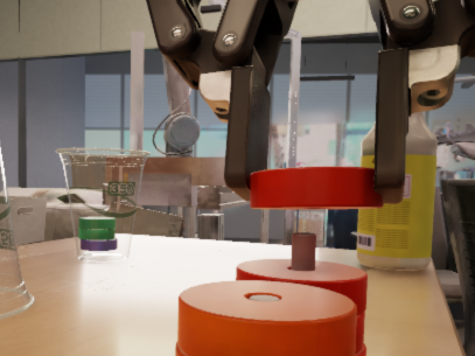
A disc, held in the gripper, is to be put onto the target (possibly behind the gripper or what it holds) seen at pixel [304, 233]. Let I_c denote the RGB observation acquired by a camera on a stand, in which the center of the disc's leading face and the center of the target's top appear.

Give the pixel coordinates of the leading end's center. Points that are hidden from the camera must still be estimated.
(314, 208)
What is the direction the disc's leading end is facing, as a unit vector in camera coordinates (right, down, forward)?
[0.00, 1.00, 0.00]
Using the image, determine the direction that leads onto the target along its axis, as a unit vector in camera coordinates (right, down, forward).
[-0.02, 1.00, 0.07]
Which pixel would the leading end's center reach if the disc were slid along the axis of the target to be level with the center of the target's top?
(313, 233)
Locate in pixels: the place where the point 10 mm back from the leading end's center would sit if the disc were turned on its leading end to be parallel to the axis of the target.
(315, 173)
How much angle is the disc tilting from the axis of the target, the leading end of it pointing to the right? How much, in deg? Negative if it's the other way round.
2
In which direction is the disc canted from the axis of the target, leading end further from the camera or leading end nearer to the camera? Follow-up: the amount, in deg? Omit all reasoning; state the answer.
Nearer, 4°
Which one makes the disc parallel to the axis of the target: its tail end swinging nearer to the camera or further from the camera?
Nearer
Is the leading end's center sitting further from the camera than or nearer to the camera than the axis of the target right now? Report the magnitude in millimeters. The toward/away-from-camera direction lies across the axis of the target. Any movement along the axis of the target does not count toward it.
Hard to tell from this view: probably between 7 mm nearer and 9 mm further. A closer look or another angle would help.
